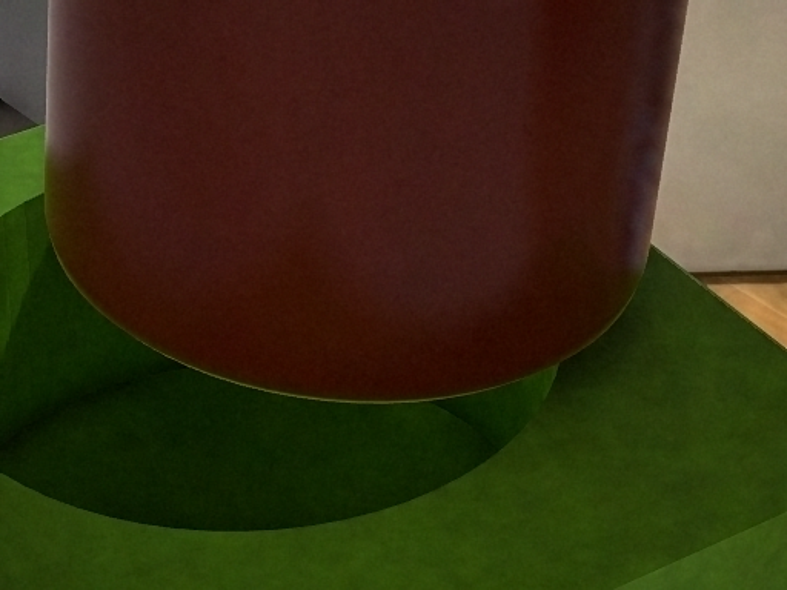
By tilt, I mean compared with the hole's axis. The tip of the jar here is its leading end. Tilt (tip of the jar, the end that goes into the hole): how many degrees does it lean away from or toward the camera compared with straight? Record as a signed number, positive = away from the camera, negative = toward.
-2°

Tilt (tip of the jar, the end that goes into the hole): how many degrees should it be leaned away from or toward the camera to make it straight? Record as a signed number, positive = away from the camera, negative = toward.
2°

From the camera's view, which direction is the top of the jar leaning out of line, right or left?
Right

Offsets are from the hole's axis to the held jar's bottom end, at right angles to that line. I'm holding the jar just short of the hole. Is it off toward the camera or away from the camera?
It's off away from the camera.

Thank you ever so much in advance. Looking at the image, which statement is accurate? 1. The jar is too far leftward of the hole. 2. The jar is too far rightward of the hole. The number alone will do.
2

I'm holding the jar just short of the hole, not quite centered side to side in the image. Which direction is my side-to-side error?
Rightward.

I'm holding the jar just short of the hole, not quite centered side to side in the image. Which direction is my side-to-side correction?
Leftward.
